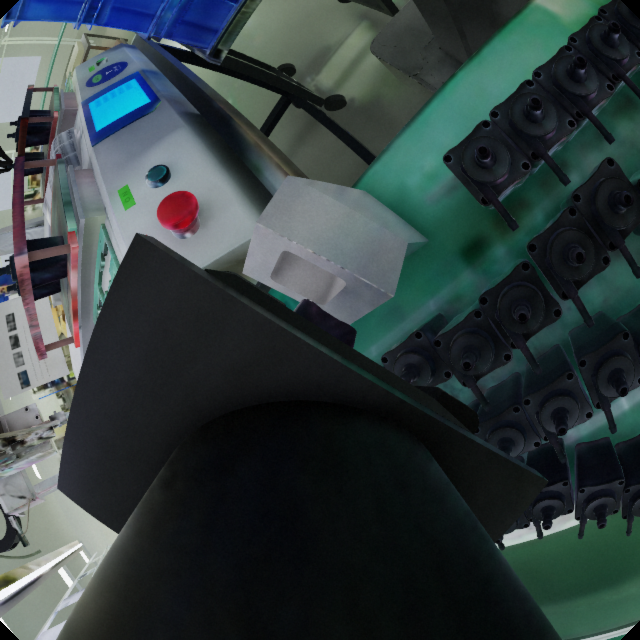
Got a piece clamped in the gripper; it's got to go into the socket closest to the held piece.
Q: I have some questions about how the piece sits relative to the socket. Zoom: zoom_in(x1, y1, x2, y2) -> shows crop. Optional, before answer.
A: zoom_in(230, 160, 490, 420)
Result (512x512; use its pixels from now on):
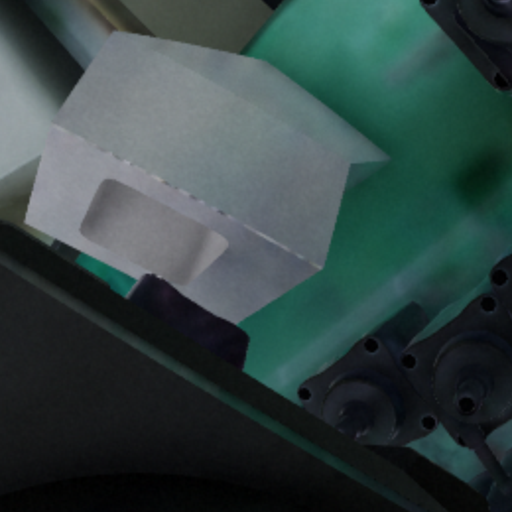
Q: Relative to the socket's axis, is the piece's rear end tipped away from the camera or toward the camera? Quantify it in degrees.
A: 25° toward
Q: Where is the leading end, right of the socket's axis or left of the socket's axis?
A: Right
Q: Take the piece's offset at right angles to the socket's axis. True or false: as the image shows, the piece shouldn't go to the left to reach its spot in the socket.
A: False
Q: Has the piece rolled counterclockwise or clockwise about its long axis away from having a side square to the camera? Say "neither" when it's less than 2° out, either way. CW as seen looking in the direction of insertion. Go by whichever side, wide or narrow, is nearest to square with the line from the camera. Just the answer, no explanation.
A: Clockwise
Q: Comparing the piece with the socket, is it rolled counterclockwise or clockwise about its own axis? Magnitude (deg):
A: 1° counterclockwise
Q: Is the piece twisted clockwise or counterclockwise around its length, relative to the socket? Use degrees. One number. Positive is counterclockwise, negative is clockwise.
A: 1
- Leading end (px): [172, 340]
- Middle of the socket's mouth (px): [148, 237]
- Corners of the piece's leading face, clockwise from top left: [145, 266], [256, 336], [195, 402], [97, 343]
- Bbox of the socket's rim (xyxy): [76, 173, 234, 288]
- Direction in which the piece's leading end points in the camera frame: [0.29, -0.60, 0.75]
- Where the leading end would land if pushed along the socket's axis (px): [203, 260]
